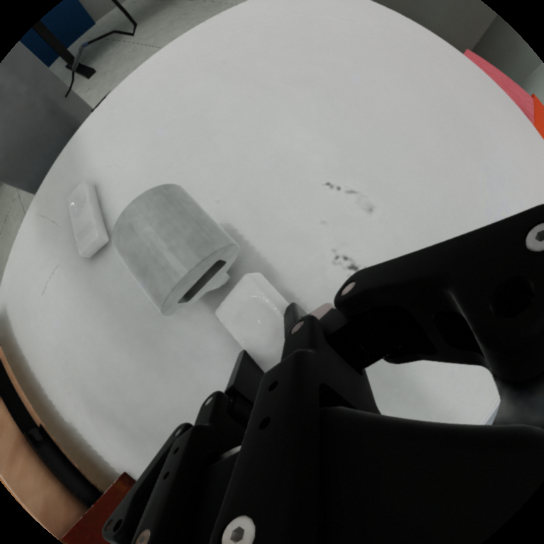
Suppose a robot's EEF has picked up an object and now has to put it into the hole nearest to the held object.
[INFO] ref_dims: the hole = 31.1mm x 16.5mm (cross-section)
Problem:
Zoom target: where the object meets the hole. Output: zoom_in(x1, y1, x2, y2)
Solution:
zoom_in(130, 180, 310, 360)
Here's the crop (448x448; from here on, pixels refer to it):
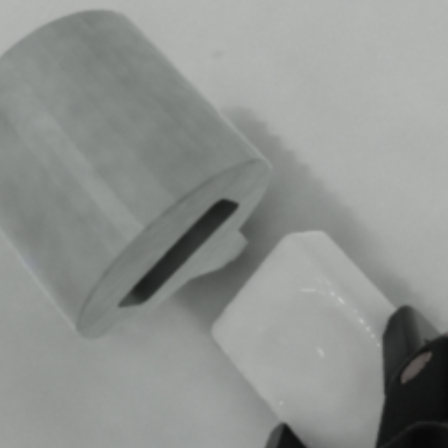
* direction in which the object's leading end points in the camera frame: [-0.66, -0.70, 0.29]
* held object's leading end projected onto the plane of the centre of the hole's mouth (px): (215, 228)
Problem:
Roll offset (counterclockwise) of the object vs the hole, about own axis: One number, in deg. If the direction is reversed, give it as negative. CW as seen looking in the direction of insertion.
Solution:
19
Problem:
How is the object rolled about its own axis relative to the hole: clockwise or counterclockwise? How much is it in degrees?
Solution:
counterclockwise, 19°
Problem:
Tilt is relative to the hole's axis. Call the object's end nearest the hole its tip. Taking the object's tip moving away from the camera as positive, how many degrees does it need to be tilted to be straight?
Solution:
-12°
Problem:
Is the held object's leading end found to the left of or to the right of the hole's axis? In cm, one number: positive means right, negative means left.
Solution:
0.94
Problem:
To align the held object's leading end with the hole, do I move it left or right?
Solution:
left
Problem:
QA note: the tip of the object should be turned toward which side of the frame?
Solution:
Left
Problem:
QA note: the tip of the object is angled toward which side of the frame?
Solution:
Right
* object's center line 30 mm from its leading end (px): (357, 387)
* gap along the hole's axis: 1.44 cm
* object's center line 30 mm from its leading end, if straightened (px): (362, 382)
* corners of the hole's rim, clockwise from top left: (220, 196), (241, 204), (145, 303), (112, 309)
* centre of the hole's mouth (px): (179, 254)
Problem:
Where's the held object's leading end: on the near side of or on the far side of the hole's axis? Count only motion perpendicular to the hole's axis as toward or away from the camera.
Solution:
far side
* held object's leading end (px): (261, 277)
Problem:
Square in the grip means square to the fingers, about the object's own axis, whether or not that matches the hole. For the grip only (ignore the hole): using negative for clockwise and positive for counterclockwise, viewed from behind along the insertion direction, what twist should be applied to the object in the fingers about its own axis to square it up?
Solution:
-12°
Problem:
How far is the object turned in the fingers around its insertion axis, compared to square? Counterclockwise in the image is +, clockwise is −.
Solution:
12°
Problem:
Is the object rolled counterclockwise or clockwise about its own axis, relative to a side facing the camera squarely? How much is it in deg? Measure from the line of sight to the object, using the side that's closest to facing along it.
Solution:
counterclockwise, 29°
